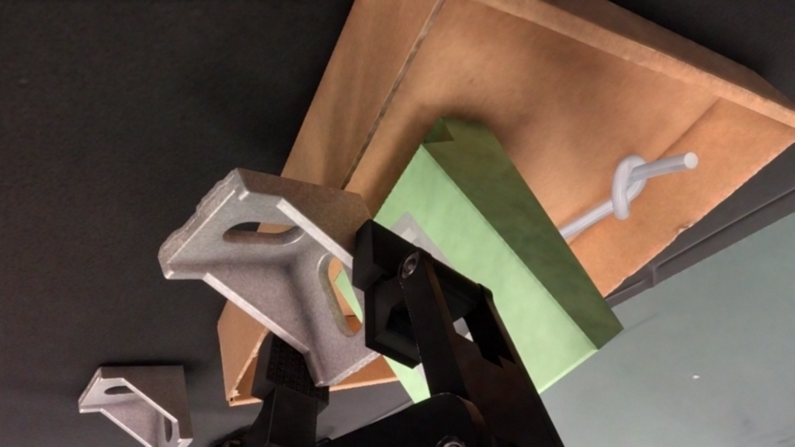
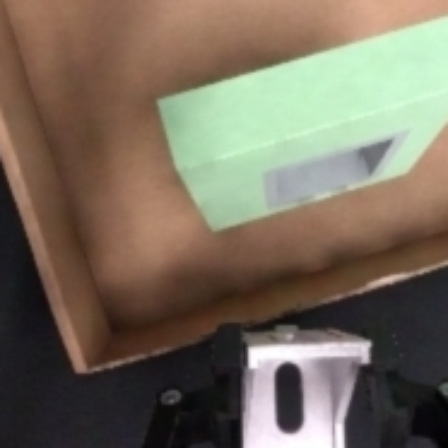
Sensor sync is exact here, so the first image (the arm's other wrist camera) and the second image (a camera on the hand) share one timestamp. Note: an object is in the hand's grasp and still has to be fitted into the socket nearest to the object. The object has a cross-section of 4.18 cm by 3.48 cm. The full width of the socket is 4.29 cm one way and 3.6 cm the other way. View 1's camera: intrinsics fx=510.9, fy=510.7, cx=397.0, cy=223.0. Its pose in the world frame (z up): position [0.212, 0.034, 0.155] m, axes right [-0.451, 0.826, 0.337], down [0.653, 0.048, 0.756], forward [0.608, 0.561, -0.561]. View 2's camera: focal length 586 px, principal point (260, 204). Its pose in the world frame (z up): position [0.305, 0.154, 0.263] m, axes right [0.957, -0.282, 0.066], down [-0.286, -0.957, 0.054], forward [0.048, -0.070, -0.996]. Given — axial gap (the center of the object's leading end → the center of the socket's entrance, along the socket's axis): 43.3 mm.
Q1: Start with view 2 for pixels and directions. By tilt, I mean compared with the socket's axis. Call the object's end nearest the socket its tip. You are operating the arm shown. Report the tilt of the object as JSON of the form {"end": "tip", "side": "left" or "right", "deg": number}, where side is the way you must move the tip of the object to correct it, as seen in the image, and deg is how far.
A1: {"end": "tip", "side": "left", "deg": 16}

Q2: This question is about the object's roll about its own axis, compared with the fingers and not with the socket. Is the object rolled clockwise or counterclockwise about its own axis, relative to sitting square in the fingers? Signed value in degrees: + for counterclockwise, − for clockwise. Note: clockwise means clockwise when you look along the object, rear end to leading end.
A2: -9

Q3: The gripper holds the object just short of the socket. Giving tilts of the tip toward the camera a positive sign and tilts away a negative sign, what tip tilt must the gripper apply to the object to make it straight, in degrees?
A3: -4°

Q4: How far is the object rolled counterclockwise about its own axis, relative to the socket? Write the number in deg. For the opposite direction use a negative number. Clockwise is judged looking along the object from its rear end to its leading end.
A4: -8
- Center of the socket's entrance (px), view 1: (417, 298)
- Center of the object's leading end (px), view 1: (351, 284)
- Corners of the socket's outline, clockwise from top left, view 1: (406, 221), (482, 319), (428, 373), (364, 281)
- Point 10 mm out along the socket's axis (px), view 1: (398, 306)
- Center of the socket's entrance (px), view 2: (329, 175)
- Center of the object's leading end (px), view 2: (295, 329)
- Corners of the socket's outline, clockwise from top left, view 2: (277, 172), (395, 137), (371, 177), (276, 205)
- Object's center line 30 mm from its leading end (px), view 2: (299, 430)
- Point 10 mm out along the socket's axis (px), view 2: (339, 203)
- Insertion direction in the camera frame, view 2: [-0.29, -0.93, 0.22]
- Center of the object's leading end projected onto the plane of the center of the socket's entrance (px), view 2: (255, 198)
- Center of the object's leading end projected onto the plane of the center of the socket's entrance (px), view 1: (450, 251)

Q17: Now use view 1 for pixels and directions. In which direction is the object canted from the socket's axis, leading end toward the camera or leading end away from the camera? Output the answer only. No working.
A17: Away
